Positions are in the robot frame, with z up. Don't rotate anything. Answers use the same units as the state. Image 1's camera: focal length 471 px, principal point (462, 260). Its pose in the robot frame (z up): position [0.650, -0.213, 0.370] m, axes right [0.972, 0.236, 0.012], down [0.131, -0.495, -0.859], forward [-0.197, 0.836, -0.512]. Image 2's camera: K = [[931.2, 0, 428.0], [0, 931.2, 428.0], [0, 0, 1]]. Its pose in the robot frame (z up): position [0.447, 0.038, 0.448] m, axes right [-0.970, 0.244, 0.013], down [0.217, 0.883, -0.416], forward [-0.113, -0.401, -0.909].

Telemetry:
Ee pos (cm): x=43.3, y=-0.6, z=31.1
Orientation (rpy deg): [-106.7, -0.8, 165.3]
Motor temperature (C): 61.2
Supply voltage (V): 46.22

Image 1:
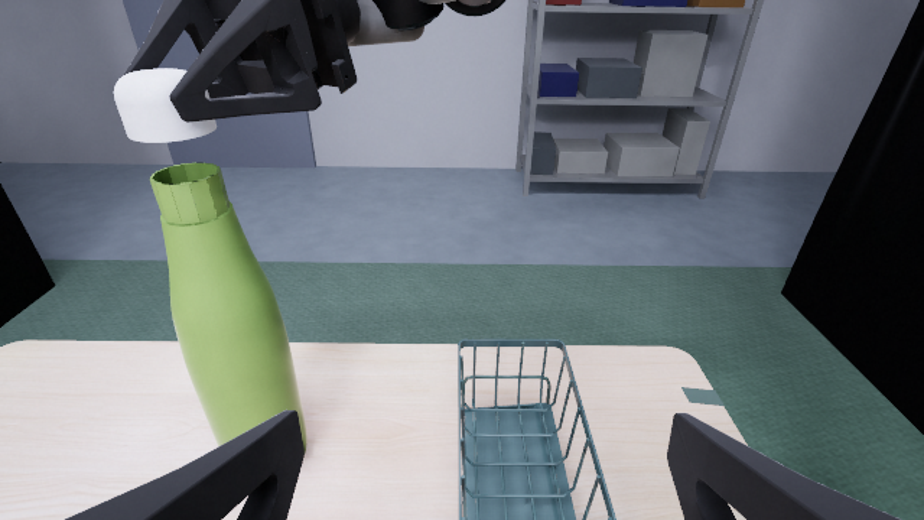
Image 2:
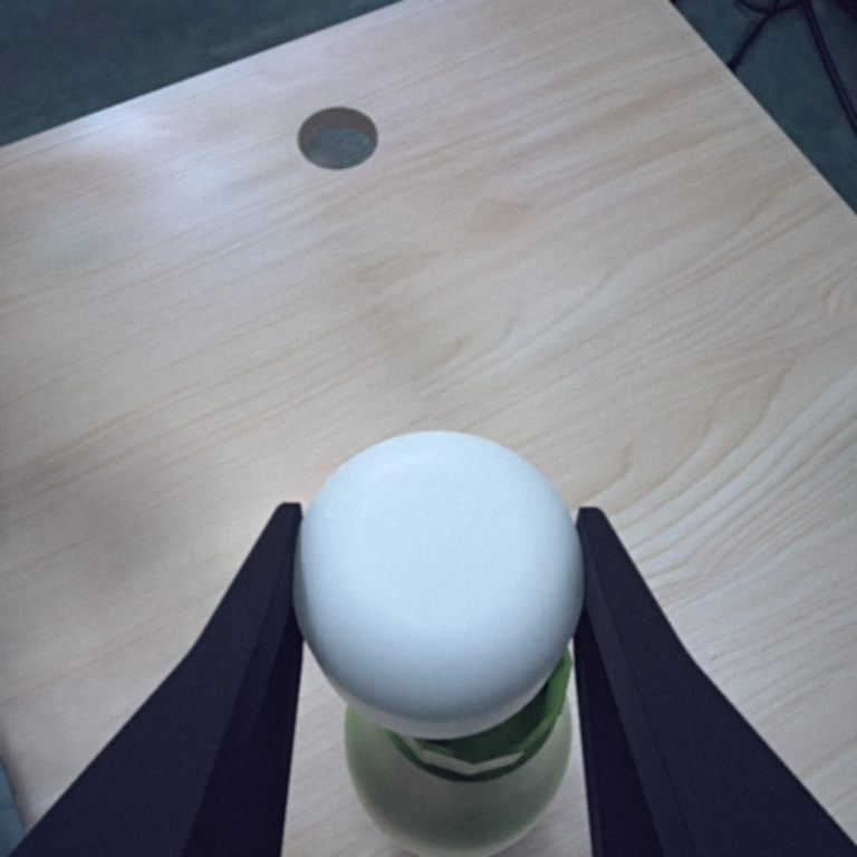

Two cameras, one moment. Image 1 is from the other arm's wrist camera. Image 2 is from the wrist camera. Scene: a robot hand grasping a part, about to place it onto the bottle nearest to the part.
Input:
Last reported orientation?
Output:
[-106.7, -0.8, 165.3]
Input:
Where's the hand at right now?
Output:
x=43.3, y=-0.6, z=31.1
